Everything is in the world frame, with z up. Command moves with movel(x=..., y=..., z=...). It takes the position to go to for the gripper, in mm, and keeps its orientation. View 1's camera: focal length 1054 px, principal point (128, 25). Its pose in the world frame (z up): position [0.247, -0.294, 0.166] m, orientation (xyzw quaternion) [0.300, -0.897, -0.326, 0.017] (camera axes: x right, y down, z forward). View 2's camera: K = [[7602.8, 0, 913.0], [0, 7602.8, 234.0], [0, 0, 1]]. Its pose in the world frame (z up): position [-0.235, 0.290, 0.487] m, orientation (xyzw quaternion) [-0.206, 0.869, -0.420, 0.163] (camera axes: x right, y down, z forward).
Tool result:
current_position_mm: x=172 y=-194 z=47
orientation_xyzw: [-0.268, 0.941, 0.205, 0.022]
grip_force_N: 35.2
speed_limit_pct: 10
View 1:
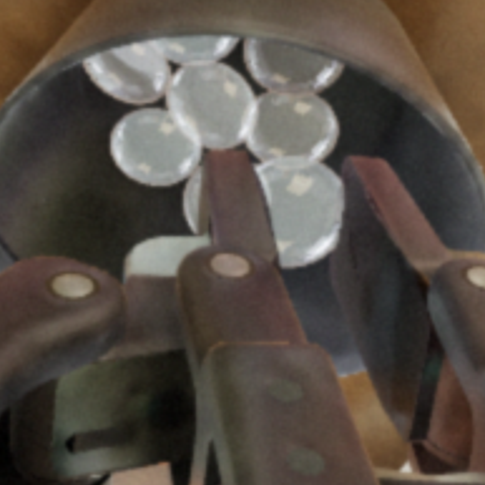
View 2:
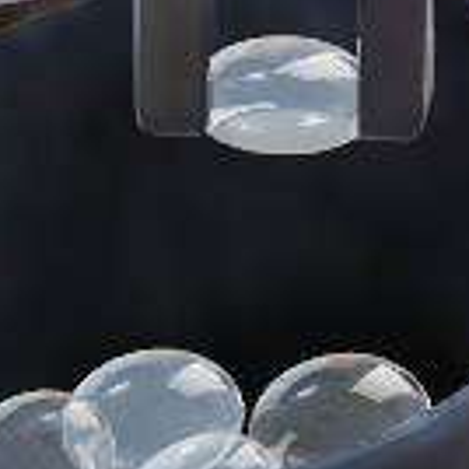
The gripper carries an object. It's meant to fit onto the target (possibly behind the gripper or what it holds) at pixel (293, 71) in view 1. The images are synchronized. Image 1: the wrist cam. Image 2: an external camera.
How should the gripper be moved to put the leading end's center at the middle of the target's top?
movel(x=172, y=-194, z=14)

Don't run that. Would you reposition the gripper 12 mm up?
movel(x=172, y=-194, z=59)
